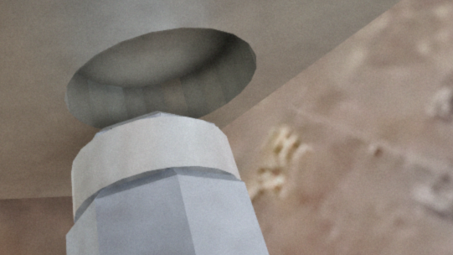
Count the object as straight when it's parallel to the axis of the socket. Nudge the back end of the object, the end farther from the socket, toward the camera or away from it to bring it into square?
Away from it
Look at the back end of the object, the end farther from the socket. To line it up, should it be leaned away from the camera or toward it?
Away
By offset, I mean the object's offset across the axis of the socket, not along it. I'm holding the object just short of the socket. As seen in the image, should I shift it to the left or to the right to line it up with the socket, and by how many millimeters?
To the right, 4.7 mm
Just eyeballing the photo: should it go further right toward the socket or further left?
It should go further right.
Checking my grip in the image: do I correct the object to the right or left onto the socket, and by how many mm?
Right, 4.7 mm
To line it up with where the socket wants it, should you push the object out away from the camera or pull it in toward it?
Pull in
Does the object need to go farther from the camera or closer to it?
Closer to the camera, by 10.5 mm.
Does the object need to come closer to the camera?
Yes.
